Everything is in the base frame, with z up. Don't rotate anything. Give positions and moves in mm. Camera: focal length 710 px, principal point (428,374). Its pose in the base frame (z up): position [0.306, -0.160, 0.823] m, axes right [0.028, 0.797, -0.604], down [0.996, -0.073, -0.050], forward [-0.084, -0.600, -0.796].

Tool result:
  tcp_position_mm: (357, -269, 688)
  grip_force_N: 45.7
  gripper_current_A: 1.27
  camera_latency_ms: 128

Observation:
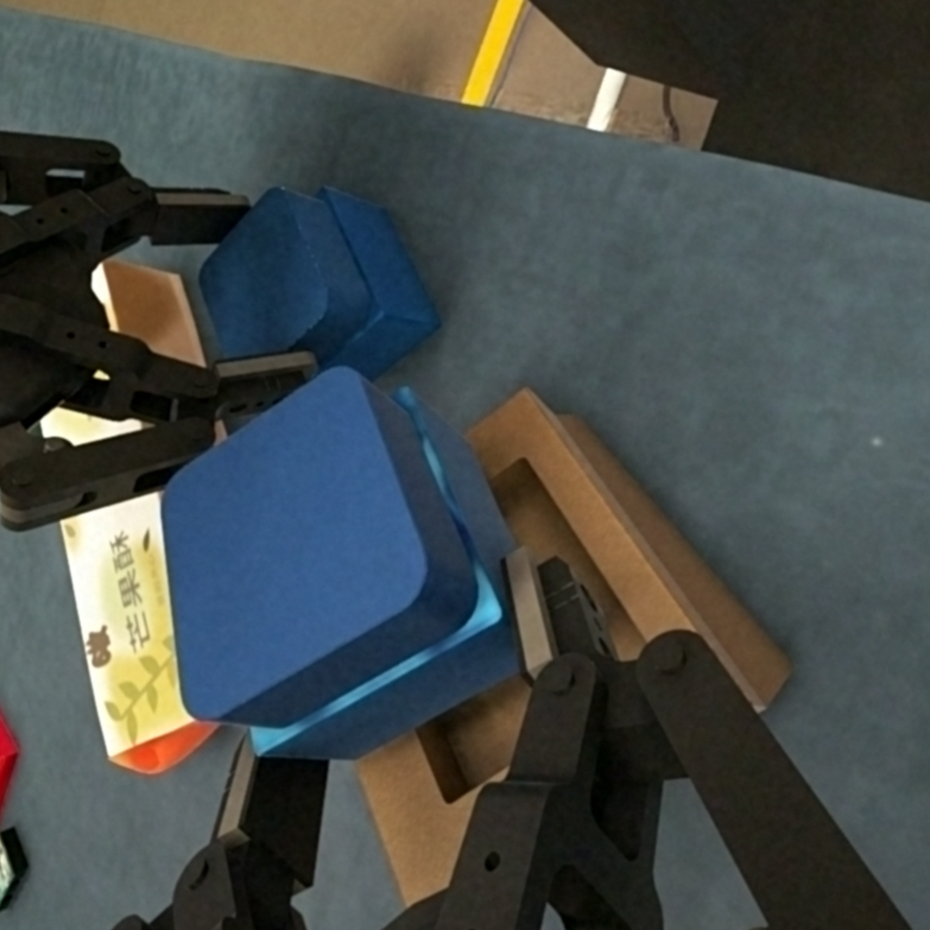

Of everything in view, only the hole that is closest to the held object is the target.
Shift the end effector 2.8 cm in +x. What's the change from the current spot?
(28, 0, 0)

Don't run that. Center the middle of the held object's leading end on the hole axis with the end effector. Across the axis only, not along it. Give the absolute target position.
(361, -252, 687)
